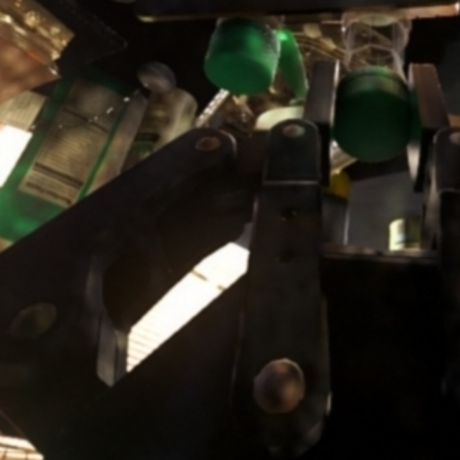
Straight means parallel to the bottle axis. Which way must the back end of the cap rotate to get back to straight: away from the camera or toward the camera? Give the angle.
Away from the camera, 25.3°
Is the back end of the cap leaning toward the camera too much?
Yes
